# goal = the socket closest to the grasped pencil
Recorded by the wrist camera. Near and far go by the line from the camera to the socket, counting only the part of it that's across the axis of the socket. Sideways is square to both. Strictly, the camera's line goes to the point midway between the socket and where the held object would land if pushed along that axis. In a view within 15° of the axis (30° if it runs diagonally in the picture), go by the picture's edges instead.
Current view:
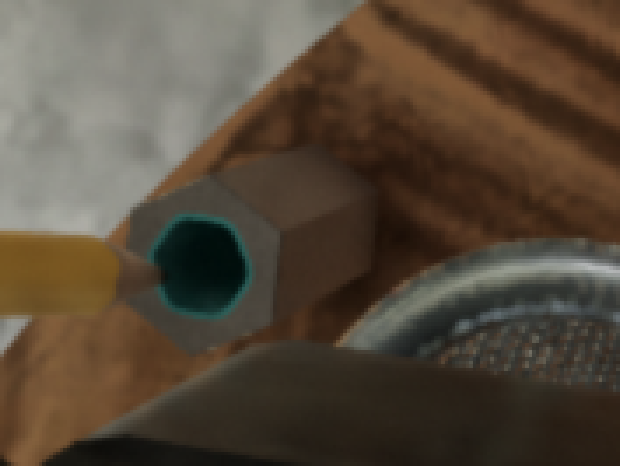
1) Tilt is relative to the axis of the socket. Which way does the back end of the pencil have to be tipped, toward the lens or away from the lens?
Toward the lens
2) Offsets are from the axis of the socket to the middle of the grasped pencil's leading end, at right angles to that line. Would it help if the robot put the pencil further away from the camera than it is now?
No
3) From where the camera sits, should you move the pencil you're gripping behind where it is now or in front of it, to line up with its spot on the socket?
In front
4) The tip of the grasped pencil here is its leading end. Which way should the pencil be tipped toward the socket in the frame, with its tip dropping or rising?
rising
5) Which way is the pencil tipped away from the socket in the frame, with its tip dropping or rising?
dropping
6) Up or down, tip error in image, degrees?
Down 9°
